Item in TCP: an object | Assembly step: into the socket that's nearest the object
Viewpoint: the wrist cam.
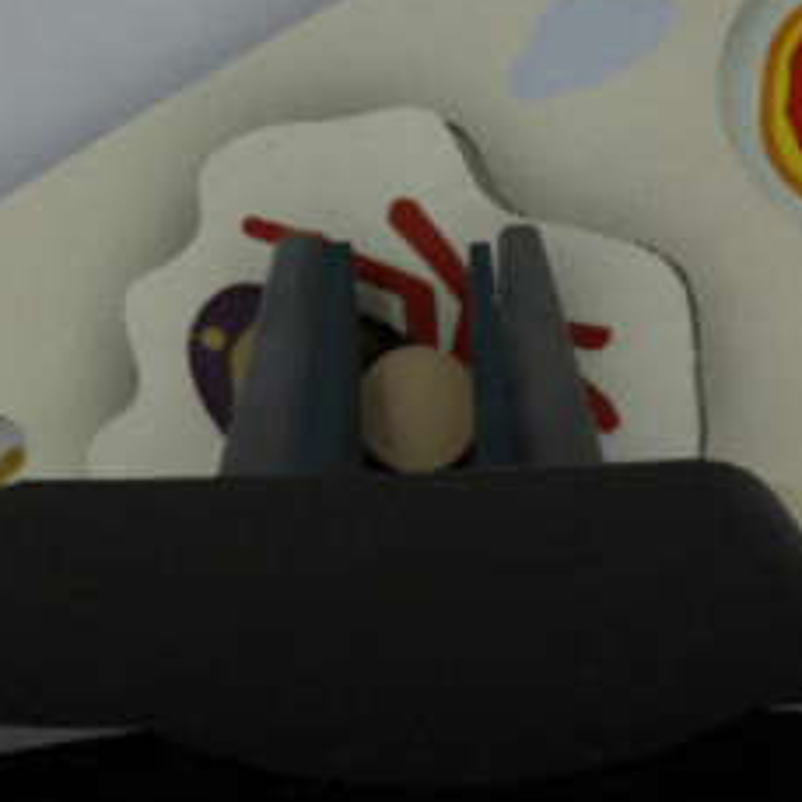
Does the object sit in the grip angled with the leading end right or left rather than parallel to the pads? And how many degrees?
0 degrees
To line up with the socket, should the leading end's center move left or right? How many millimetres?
right, 3.2 mm
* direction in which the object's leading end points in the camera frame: [0.05, 0.09, 1.00]
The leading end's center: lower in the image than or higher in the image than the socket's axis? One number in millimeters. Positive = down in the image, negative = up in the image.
1.9
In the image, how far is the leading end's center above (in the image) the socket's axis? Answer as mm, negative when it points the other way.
-1.9
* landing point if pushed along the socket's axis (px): [398, 410]
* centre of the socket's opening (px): [426, 393]
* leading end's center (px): [394, 406]
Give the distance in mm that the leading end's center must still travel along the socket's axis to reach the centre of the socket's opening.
Unclear when looking along the axis: probably 0 to 12 mm. A side view would help.
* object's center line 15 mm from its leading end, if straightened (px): [385, 395]
